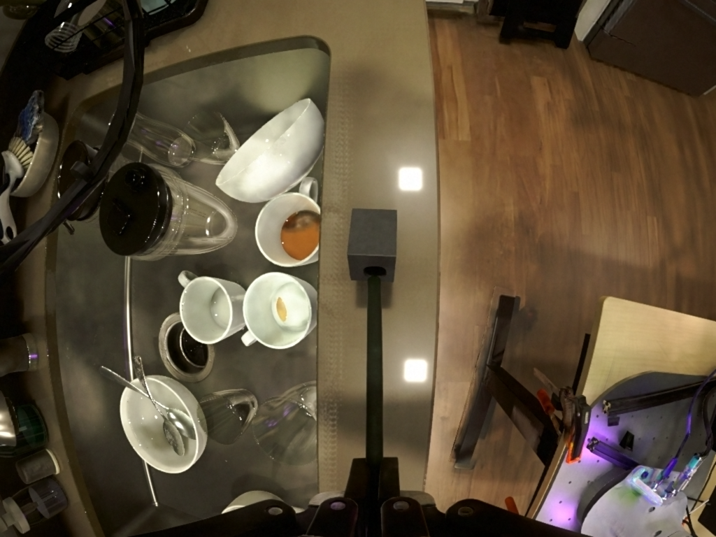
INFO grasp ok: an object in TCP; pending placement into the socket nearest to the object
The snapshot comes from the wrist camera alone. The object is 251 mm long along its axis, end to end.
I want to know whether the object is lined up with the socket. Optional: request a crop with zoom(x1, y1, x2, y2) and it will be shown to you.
zoom(320, 240, 420, 340)
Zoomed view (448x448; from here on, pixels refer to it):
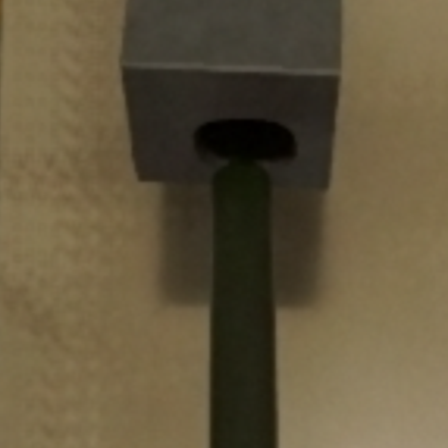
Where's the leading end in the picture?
(241, 177)
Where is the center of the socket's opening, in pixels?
(244, 146)
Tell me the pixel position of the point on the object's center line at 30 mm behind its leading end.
(243, 376)
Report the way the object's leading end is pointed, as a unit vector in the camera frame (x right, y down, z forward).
[0.02, -0.73, 0.68]
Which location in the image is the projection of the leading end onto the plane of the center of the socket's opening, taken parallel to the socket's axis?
(242, 158)
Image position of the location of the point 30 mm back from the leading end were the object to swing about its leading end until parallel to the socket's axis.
(227, 399)
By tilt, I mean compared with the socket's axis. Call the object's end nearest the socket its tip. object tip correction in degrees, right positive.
3
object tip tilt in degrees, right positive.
-3
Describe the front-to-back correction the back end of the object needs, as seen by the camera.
Leaning away from the camera
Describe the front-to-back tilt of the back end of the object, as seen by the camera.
Leaning toward the camera
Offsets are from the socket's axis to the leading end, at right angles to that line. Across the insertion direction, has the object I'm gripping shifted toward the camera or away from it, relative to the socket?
It has shifted away from the camera.
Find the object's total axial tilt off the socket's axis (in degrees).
12 degrees
